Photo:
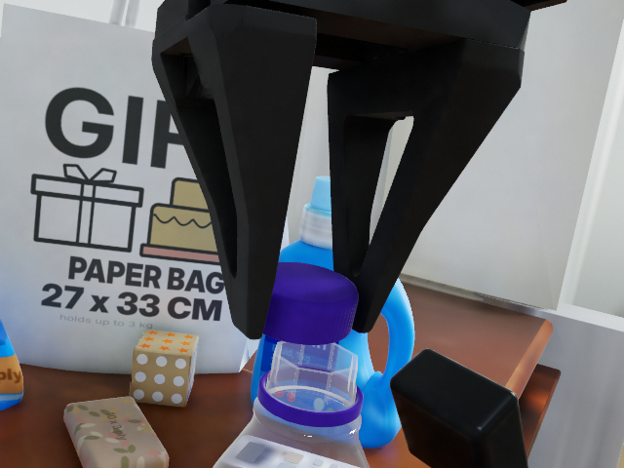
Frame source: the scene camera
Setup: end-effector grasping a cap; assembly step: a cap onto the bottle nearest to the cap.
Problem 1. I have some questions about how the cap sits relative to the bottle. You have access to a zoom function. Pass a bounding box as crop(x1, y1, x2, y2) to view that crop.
crop(170, 190, 390, 410)
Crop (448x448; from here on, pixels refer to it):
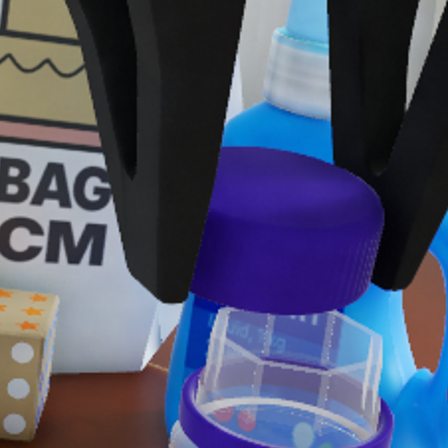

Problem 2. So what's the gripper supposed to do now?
Swing the cap's back end 7° away from the viewer, pivoting on its bottom. Move the cap 0.64 cm to the right and 0.14 cm toward the viewer. Then slide it straight on.
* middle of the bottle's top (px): (298, 334)
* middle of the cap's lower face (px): (261, 262)
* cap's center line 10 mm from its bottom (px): (272, 194)
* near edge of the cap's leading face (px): (251, 313)
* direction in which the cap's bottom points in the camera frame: [-0.16, 0.94, 0.30]
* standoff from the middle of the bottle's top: 0.88 cm
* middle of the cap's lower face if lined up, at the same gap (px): (308, 273)
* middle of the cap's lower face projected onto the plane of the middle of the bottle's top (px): (252, 323)
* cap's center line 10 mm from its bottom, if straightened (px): (272, 191)
